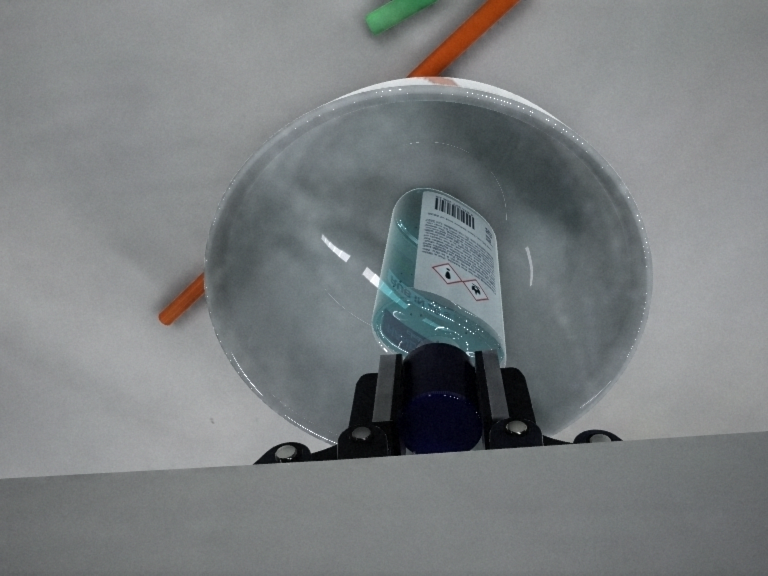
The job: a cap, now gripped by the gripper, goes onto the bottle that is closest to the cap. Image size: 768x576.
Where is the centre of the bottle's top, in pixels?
(439, 354)
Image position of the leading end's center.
(437, 373)
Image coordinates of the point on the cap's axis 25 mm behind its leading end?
(439, 425)
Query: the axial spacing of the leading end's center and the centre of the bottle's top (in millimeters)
11.9 mm
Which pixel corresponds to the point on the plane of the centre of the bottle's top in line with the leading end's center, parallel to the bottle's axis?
(438, 350)
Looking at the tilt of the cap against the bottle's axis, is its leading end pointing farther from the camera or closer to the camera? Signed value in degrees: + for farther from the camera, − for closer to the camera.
6
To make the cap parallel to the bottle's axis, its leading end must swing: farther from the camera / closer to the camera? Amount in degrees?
Closer, 6 degrees
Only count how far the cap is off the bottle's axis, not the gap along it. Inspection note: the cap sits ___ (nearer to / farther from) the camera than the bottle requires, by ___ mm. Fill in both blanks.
Nearer to, 1.8 mm
